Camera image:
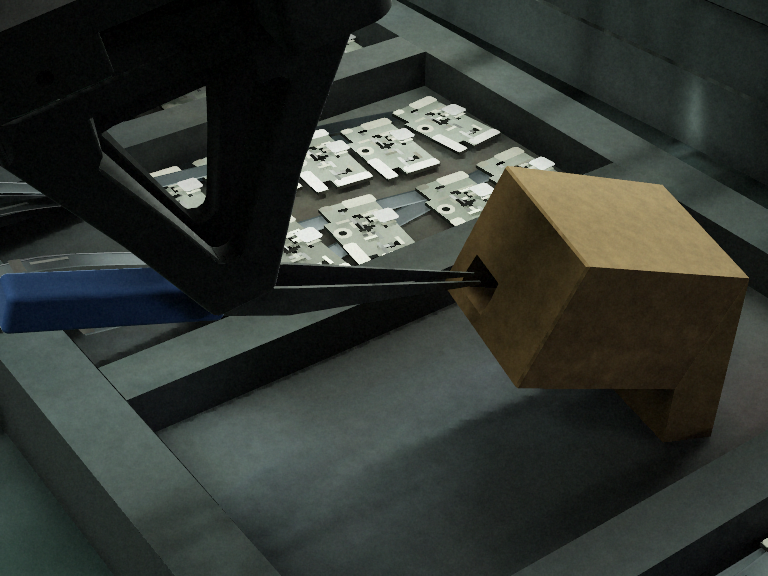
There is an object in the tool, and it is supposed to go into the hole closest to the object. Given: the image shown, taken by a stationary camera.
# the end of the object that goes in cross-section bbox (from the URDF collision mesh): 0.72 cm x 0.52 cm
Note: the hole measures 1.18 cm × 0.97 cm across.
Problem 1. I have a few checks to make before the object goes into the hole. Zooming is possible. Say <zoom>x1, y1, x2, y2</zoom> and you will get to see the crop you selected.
<zoom>360, 180, 520, 340</zoom>
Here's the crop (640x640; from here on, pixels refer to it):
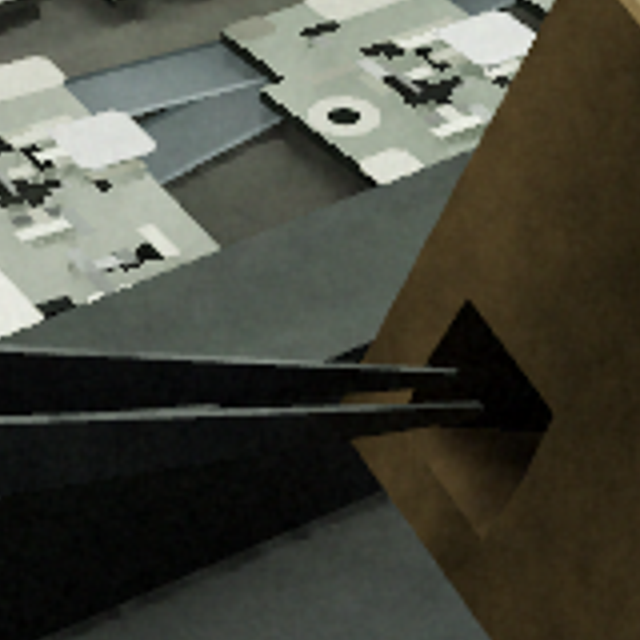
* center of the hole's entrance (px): (475, 418)
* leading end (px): (467, 394)
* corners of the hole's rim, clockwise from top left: (464, 292), (557, 417), (486, 545), (395, 419)
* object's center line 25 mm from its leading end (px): (101, 413)
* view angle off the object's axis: 56°
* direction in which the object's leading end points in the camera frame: [0.86, -0.05, 0.51]
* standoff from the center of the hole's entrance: 0.0011 m
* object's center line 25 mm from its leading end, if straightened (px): (119, 372)
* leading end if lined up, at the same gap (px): (459, 417)
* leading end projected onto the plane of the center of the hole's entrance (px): (482, 395)
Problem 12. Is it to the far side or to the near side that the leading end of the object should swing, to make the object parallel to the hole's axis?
far side
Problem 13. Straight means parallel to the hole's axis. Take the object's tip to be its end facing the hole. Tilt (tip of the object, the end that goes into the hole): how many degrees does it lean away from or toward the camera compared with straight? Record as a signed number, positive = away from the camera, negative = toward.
-4°
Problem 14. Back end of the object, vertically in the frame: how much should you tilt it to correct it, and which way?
5°, up
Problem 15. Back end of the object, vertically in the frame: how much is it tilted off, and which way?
5°, down
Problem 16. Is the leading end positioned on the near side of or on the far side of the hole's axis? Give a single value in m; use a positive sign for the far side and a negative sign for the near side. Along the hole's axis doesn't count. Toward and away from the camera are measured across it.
-0.0006
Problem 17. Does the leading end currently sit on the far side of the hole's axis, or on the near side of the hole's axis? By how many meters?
near side, 0.0006 m
